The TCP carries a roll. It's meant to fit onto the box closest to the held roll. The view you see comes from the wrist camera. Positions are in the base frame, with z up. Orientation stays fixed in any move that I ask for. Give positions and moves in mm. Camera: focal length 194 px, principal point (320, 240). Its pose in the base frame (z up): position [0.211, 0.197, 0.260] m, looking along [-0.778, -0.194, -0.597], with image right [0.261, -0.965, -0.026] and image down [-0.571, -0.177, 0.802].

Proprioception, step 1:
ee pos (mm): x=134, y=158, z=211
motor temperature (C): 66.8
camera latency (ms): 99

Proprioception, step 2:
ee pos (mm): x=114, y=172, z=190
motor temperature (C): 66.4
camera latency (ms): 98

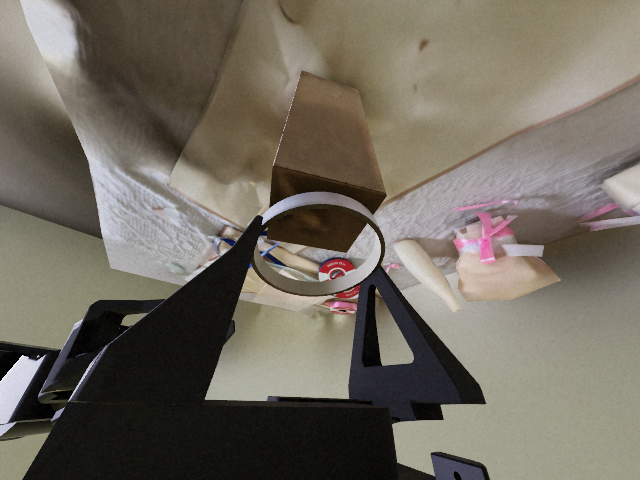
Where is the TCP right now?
x=114, y=172, z=190
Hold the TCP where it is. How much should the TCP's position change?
x=0, y=0, z=0
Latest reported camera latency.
98 ms
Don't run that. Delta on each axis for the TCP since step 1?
x=-20, y=14, z=-21
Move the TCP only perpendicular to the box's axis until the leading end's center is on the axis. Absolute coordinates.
x=125, y=175, z=190
